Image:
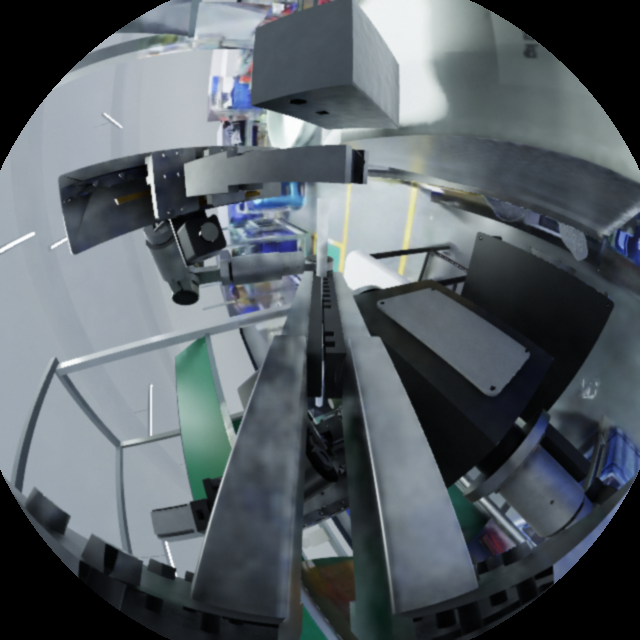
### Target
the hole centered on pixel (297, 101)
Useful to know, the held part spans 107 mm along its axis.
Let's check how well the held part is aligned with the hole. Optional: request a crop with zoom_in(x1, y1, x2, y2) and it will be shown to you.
zoom_in(180, 40, 460, 320)
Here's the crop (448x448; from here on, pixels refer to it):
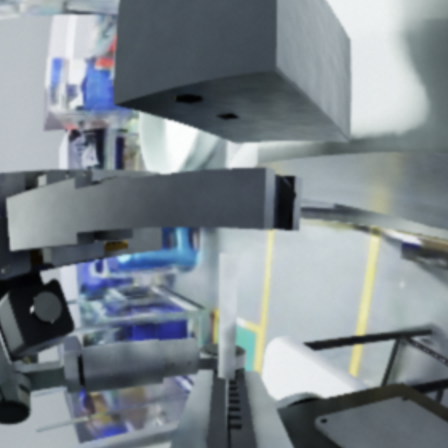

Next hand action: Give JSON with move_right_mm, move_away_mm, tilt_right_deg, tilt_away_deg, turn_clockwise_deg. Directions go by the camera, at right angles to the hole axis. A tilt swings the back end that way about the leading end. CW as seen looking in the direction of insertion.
{"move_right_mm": -8.8, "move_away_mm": 0.8, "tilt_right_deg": 0, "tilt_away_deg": -2, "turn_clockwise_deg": 0}
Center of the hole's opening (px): [188, 98]
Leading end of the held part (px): [229, 253]
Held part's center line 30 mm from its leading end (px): [226, 381]
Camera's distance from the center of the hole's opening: 9.0 cm
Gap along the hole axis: 35 mm
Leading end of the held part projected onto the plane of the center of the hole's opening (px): [232, 98]
